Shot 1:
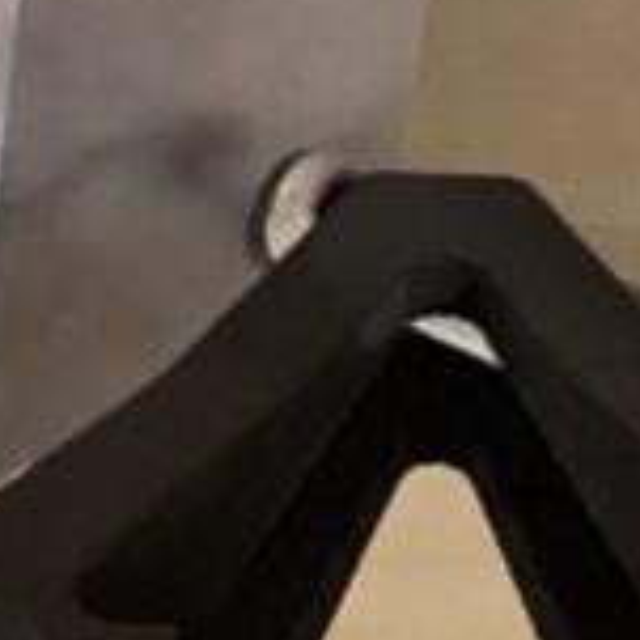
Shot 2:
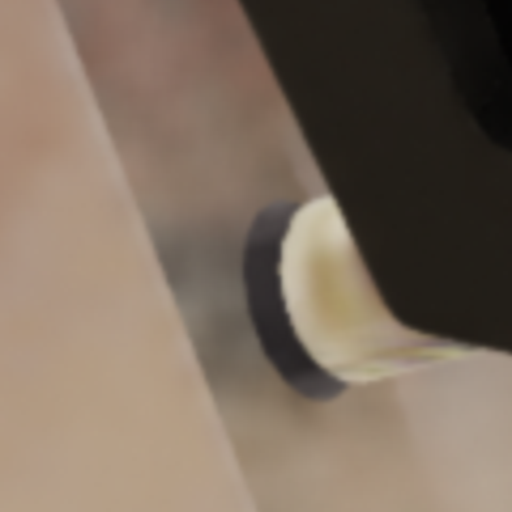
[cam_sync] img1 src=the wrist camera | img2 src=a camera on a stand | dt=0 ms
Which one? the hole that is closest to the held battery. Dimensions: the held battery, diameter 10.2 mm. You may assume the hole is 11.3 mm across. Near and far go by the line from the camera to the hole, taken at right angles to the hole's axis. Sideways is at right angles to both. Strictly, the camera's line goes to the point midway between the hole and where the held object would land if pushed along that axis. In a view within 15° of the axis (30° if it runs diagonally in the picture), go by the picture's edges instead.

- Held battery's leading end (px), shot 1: (289, 202)
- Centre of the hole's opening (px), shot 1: (285, 210)
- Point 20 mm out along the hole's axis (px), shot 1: (480, 295)
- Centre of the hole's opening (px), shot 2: (303, 299)
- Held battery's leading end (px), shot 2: (314, 297)
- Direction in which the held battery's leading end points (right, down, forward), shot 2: [-0.83, 0.25, 0.49]
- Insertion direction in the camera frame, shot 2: [-0.83, 0.25, 0.49]
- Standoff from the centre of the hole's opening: 0.3 mm
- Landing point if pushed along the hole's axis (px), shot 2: (310, 298)
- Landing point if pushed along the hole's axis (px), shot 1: (287, 201)
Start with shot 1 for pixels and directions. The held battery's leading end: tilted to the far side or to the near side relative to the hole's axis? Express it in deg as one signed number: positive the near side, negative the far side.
0
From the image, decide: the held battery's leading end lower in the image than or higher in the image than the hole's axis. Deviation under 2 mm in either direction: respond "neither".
neither
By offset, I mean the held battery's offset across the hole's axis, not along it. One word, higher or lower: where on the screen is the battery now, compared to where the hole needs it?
higher
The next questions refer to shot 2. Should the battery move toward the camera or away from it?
toward
